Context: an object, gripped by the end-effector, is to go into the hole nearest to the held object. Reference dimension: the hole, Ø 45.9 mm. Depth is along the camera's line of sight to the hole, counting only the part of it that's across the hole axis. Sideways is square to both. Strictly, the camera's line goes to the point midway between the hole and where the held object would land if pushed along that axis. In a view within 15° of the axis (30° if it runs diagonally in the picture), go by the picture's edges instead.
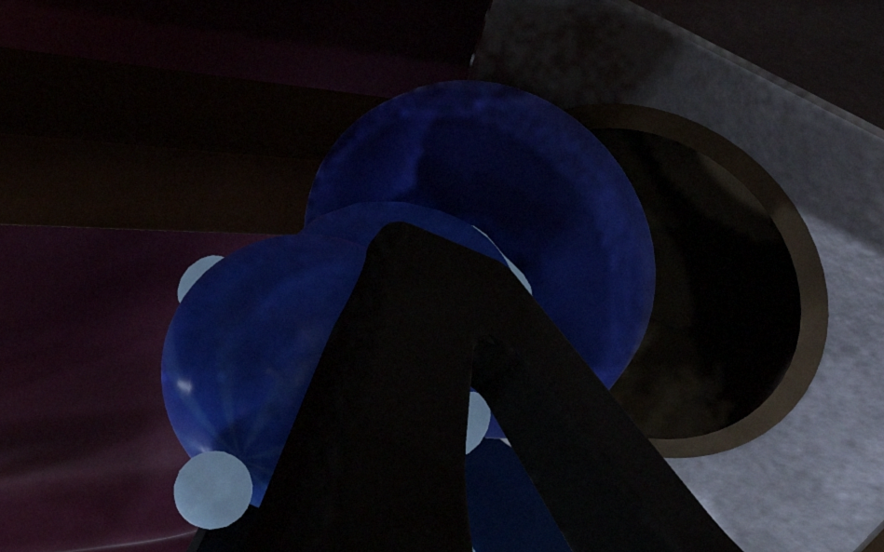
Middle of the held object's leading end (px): [478, 259]
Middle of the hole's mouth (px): [623, 293]
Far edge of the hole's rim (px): [525, 374]
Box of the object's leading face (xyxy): [326, 80, 655, 419]
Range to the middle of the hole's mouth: 13.0 cm
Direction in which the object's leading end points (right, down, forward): [0.44, -0.37, 0.82]
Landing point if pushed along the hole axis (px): [533, 216]
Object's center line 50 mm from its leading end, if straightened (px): [193, 484]

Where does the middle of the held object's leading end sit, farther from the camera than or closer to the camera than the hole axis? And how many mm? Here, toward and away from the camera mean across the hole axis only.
Farther, 2 mm

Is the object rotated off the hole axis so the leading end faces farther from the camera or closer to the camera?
Farther

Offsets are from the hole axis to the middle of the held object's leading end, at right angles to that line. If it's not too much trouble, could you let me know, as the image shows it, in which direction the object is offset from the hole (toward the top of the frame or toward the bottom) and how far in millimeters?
Toward the top of the frame, 16 mm

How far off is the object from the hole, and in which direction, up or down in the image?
16 mm up
